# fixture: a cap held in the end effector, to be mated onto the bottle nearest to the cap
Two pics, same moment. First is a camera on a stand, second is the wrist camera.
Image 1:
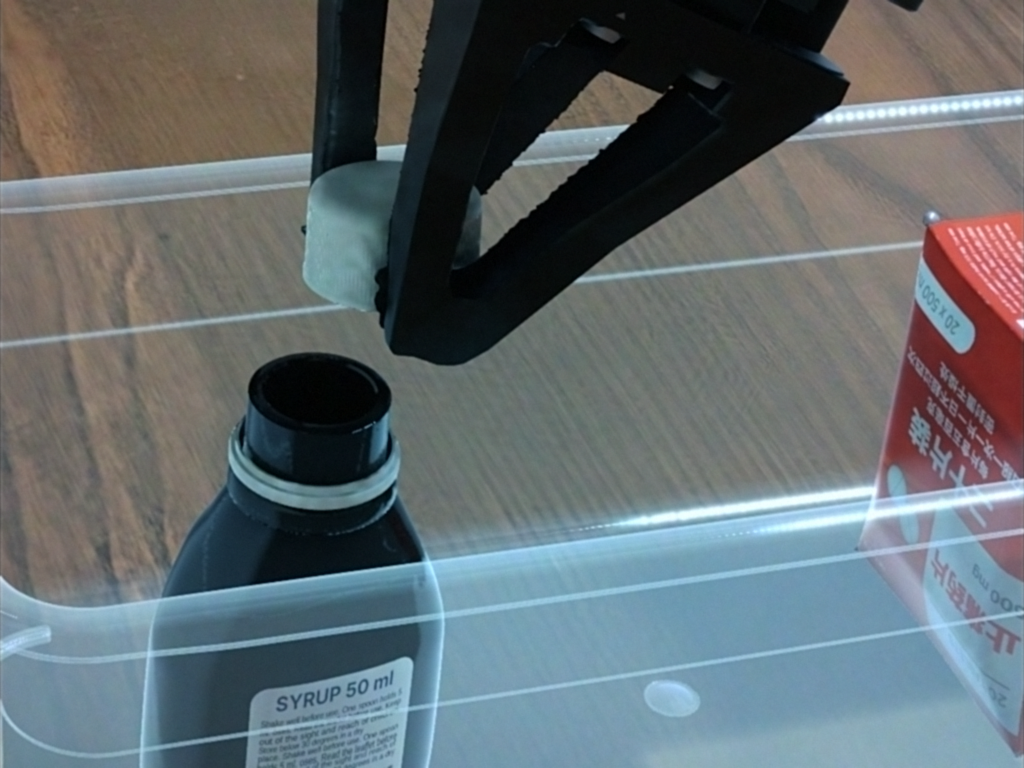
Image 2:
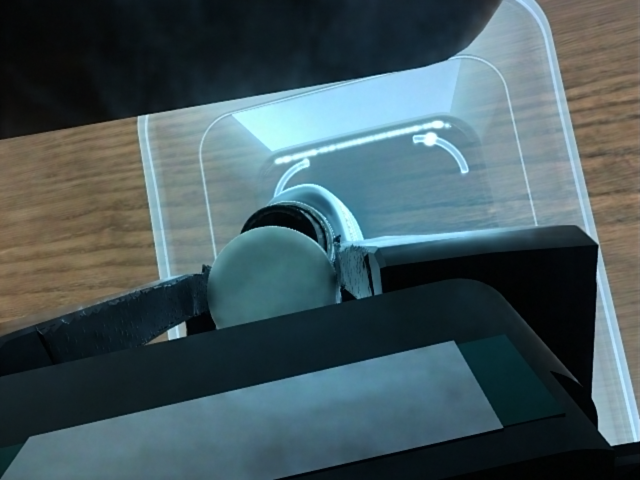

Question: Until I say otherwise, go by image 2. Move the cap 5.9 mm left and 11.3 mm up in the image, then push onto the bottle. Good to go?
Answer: Not yet. Swing the cap's rear end 9° left, pivoting on its leading end. Then make that move, and push it straight on.
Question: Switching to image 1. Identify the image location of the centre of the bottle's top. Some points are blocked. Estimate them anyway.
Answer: (320, 390)
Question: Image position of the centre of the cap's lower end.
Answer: (391, 278)
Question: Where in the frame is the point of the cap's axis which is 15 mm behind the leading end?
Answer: (395, 195)
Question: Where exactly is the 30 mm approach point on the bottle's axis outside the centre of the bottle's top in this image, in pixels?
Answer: (335, 240)
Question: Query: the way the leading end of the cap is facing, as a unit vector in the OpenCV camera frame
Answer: [-0.07, 0.90, 0.44]
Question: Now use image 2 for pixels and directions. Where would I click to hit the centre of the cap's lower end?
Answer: (279, 288)
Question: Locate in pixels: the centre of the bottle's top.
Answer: (277, 245)
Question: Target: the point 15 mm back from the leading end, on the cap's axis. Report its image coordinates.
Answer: (271, 291)
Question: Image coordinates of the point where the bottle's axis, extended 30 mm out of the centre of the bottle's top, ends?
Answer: (241, 241)
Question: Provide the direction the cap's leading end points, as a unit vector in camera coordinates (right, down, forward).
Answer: [0.03, 0.06, 1.00]
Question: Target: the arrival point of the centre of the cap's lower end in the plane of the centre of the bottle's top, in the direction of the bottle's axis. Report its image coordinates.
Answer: (296, 284)
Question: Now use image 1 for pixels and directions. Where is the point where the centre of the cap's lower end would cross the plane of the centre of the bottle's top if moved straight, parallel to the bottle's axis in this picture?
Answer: (381, 369)
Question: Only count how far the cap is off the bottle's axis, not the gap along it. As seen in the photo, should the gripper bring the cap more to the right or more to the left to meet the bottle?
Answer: It should bring it more to the left.
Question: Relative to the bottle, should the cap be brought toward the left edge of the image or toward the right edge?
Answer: It should be brought toward the left edge.
